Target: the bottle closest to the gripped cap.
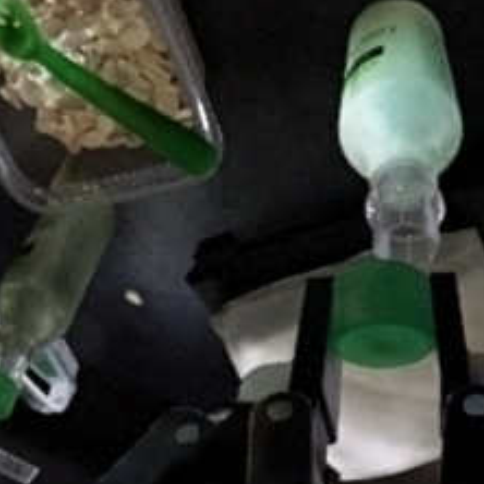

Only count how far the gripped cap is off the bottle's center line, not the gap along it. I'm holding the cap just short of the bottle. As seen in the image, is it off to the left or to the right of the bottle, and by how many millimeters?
To the left, 6.9 mm
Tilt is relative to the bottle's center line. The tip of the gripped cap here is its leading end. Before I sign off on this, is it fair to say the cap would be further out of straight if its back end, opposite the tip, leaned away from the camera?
Yes
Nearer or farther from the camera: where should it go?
farther
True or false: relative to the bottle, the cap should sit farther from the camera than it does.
True
